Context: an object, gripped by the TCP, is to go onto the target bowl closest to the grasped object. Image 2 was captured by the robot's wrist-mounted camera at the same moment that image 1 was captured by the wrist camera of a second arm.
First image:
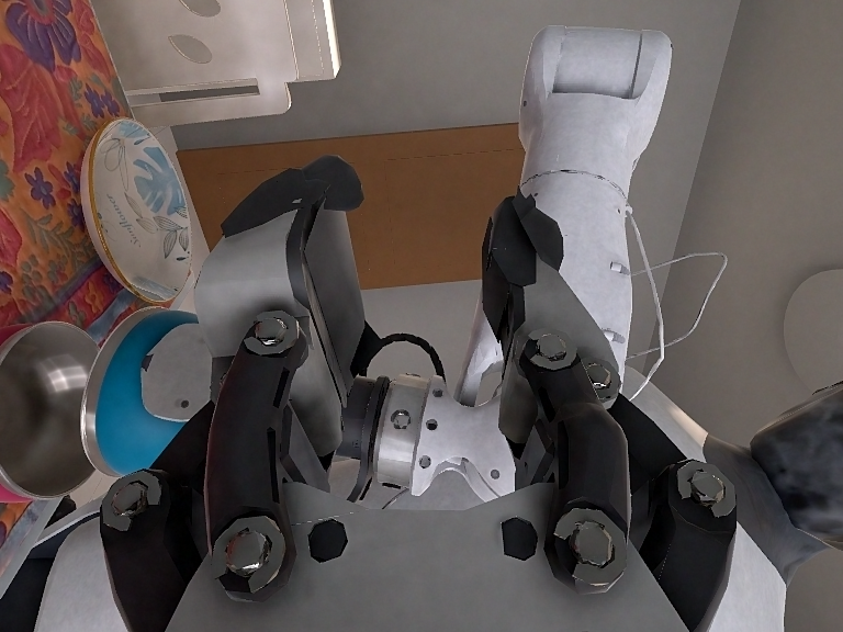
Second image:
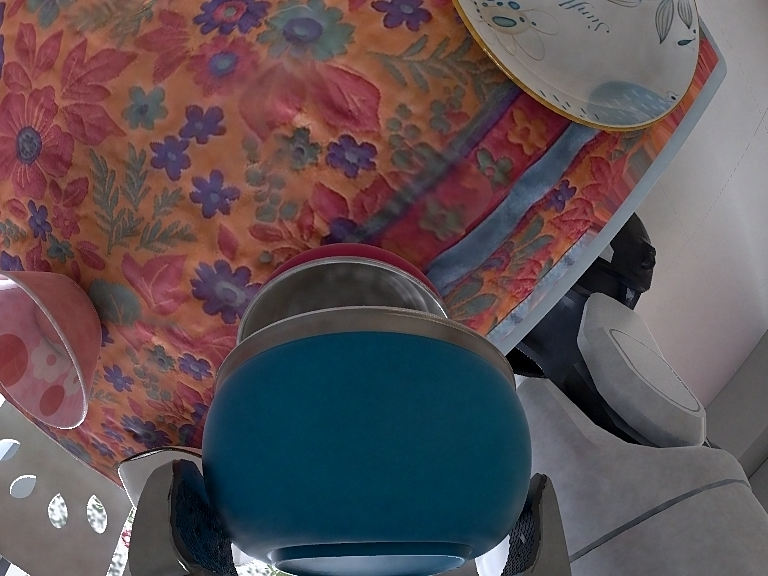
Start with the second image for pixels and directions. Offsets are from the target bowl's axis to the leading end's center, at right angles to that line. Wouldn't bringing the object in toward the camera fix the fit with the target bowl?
No
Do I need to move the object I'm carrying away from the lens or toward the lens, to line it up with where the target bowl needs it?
I need to move it away from the lens.
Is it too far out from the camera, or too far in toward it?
Too far in toward the camera, 9.6 mm.
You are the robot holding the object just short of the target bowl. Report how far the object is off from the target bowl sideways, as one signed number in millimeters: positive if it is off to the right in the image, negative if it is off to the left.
+8.8 mm
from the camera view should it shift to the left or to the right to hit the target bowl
to the left
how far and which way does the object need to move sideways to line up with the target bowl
8.8 mm left
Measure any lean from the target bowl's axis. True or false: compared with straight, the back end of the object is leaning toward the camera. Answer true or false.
false
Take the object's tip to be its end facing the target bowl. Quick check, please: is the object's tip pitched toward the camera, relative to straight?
Yes
